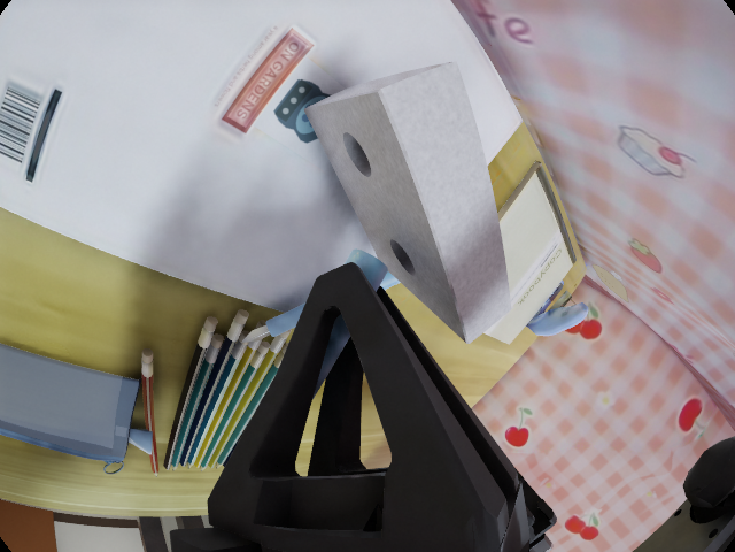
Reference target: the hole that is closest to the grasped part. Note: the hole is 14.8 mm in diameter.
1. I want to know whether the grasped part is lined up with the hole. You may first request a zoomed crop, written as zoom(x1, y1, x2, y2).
zoom(350, 160, 480, 290)
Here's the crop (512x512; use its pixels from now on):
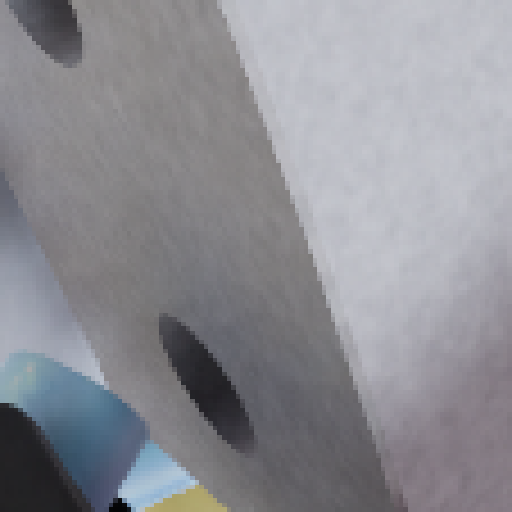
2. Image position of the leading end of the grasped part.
(80, 392)
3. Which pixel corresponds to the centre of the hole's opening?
(206, 385)
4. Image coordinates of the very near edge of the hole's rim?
(226, 375)
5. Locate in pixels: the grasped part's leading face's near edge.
(93, 379)
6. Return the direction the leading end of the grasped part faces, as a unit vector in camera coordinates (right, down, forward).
[0.50, -0.85, 0.16]
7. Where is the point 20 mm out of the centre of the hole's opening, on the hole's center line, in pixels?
(17, 510)
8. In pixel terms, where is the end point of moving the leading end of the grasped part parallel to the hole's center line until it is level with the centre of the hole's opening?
(180, 328)
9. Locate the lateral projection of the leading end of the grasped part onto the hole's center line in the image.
(109, 449)
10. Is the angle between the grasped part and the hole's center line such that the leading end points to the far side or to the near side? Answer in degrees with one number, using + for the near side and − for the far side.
-3.4
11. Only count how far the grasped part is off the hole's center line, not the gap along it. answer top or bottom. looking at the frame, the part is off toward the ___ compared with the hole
top
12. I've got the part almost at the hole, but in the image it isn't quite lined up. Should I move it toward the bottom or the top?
bottom
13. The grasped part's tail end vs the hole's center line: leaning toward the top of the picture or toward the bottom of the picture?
down
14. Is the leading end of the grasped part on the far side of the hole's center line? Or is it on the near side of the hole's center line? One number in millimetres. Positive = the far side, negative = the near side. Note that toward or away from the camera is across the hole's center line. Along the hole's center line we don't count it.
-3.6
